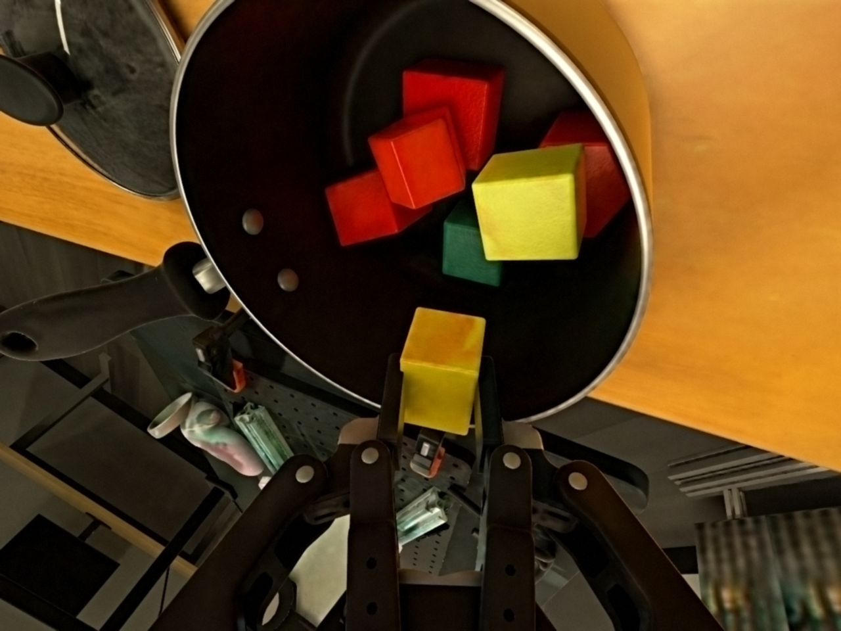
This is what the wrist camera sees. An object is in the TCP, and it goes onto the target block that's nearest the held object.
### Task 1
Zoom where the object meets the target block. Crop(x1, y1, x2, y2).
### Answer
crop(320, 190, 590, 460)
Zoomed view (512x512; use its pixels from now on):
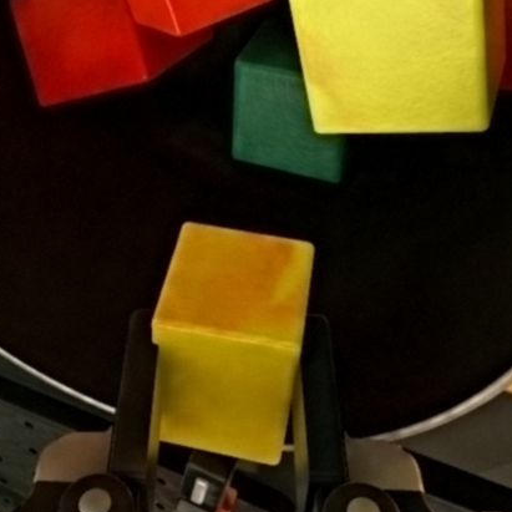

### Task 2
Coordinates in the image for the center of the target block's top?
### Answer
[287, 124]

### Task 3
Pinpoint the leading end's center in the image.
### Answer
[242, 295]

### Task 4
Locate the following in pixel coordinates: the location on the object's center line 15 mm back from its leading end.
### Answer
[231, 346]

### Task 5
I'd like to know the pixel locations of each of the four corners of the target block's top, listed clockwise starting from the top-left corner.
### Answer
[233, 59], [354, 84], [338, 186], [230, 160]

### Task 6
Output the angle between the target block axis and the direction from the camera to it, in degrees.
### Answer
37

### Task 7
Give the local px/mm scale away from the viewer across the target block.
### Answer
3.1

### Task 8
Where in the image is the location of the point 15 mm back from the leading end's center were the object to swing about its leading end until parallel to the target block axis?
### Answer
[217, 343]

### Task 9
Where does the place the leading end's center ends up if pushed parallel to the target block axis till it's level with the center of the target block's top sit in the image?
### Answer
[308, 165]

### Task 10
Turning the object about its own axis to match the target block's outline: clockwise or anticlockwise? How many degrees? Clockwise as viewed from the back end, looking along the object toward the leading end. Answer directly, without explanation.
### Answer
2 degrees anticlockwise

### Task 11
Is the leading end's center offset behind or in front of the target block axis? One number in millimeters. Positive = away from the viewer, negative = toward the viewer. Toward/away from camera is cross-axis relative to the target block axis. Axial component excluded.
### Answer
8.7

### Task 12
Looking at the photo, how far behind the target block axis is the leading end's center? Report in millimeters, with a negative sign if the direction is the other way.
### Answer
8.7

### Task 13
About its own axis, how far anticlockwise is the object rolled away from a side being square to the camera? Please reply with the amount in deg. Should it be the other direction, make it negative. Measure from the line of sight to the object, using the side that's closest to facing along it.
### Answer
4

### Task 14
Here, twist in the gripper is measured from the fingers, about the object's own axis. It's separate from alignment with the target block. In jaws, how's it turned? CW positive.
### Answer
+2°

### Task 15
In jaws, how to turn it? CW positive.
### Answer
-2°

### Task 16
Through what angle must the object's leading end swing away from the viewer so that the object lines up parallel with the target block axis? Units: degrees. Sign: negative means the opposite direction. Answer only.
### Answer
-4

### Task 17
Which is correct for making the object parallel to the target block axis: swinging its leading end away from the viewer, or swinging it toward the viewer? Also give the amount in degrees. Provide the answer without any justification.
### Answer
4 degrees toward

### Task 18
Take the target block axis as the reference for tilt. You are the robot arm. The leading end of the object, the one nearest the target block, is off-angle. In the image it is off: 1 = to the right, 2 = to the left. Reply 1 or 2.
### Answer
2

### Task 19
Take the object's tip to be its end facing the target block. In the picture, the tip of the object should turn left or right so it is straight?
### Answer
right
